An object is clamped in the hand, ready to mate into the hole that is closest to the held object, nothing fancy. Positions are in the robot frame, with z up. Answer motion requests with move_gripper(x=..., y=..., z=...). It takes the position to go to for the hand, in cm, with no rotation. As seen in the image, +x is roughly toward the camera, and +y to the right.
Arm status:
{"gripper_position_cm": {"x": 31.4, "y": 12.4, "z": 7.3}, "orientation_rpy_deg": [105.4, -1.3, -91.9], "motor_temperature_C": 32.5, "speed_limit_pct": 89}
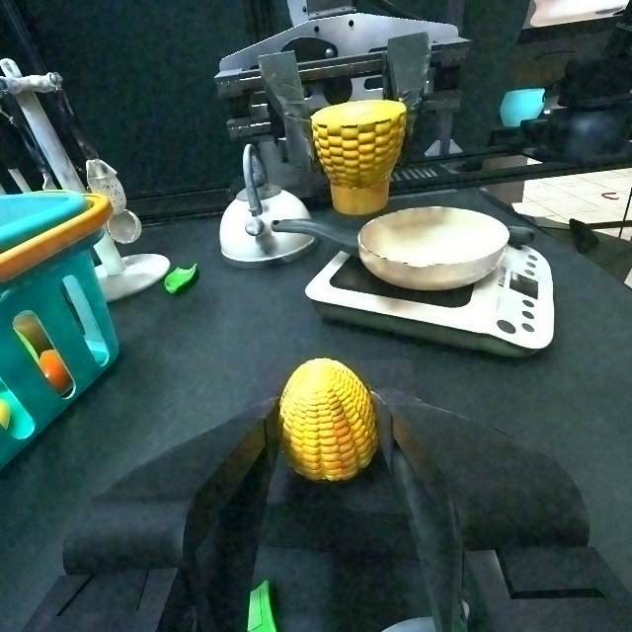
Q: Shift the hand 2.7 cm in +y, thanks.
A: move_gripper(x=31.4, y=15.1, z=7.3)
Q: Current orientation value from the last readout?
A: [105.4, -1.3, -91.9]
